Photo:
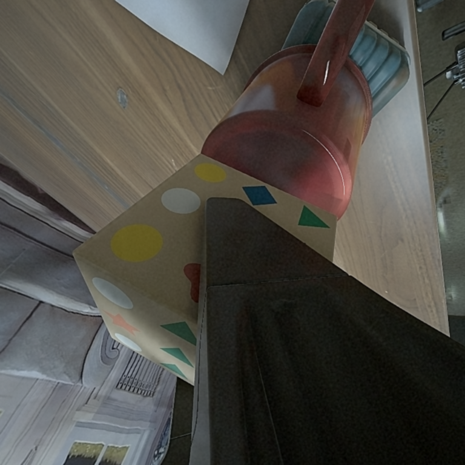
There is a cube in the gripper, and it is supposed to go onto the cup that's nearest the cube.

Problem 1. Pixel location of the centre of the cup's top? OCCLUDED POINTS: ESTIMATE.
[265, 191]

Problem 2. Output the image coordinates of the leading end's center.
[245, 232]

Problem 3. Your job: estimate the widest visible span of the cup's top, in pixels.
157

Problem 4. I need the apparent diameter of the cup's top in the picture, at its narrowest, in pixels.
122

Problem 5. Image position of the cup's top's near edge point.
[300, 120]

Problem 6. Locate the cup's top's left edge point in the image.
[198, 160]

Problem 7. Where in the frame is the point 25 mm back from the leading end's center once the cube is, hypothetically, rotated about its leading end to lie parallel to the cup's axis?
[223, 278]

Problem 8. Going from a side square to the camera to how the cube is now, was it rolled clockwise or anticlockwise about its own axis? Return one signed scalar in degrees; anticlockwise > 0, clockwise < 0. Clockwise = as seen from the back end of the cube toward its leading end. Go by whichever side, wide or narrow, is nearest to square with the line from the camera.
4

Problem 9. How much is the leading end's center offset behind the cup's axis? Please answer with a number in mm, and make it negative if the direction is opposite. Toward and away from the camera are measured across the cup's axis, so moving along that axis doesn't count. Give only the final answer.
0.5

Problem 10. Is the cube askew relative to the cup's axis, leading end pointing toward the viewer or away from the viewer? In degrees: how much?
10° away

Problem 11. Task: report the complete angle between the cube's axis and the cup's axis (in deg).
10
